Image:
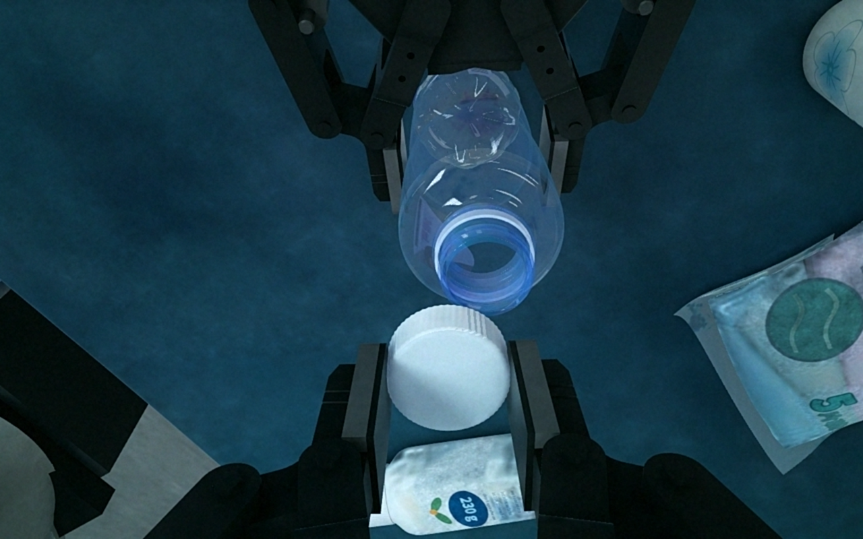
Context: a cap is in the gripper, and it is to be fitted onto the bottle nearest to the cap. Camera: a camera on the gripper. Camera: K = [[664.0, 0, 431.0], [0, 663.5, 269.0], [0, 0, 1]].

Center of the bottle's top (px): [486, 278]
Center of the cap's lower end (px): [447, 356]
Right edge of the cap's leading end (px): [507, 352]
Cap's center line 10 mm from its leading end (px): [448, 378]
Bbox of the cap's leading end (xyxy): [387, 304, 507, 405]
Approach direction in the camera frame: [0.01, -0.49, 0.87]
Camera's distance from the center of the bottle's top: 19.9 cm
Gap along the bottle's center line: 30 mm
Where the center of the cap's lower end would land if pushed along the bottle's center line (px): [446, 297]
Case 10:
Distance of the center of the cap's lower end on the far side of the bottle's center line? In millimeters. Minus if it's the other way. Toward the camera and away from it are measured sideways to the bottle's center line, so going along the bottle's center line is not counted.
6
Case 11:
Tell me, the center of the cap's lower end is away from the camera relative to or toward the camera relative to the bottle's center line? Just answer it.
Away
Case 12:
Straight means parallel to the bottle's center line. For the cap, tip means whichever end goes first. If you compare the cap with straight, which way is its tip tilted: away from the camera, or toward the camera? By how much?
Away from the camera, 4 degrees
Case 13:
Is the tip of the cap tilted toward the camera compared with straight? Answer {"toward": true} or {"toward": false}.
{"toward": false}
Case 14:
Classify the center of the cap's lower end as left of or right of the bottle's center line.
Left
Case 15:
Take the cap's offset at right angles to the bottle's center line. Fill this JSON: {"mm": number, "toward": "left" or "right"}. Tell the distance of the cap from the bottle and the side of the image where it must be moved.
{"mm": 13, "toward": "right"}
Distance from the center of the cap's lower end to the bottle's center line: 14 mm
